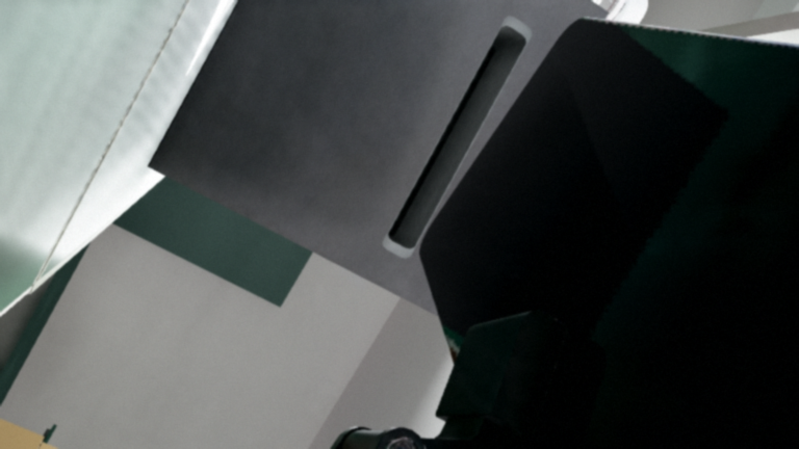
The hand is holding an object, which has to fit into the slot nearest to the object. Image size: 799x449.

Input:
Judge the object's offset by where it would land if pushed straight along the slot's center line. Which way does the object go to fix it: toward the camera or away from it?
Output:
Toward the camera, 2.0 mm.
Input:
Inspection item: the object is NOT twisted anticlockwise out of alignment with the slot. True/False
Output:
True
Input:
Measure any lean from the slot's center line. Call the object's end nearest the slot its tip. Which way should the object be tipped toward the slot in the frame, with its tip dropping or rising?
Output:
dropping
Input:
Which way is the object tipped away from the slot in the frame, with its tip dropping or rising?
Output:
rising
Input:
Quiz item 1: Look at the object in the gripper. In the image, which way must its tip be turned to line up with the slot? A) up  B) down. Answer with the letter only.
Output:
B
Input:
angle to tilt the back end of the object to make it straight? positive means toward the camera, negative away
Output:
-8°
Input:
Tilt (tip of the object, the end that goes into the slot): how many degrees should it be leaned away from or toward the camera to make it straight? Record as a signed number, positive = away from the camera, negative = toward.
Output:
-8°
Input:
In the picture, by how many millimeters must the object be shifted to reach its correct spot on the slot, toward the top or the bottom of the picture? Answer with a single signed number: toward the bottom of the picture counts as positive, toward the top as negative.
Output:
-0.6 mm
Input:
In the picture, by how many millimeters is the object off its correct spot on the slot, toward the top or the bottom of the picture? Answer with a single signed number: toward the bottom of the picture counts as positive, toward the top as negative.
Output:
+0.6 mm
